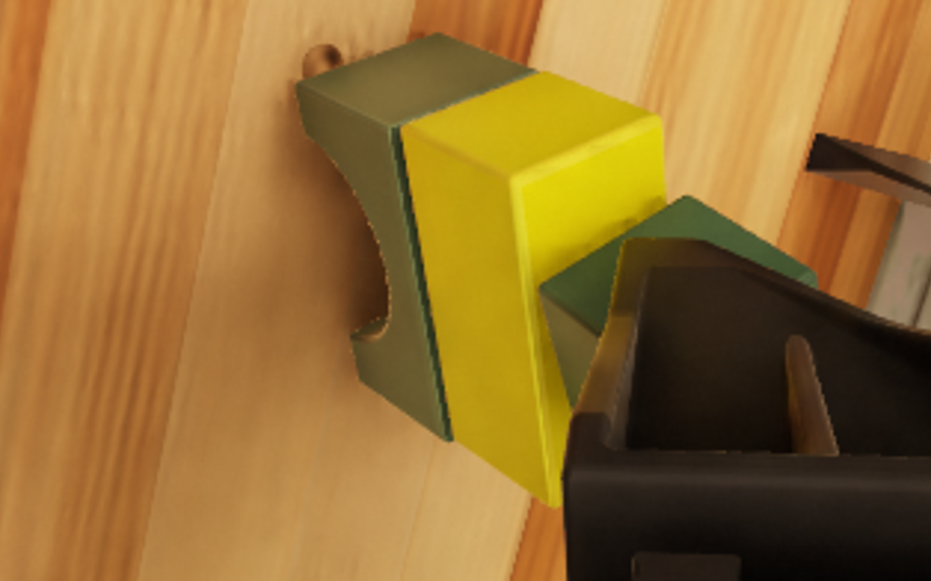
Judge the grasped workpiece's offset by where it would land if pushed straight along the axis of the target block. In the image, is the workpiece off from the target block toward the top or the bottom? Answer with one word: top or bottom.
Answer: top
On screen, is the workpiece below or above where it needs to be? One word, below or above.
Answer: above
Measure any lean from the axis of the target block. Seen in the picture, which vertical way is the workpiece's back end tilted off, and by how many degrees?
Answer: Down, 6°
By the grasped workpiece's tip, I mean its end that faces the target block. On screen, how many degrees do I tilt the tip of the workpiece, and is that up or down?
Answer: 6°, down
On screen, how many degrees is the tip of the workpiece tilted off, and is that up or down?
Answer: 6°, up
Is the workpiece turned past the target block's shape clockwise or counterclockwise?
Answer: counterclockwise
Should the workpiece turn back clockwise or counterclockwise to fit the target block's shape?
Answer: clockwise
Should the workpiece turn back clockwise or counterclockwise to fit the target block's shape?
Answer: clockwise
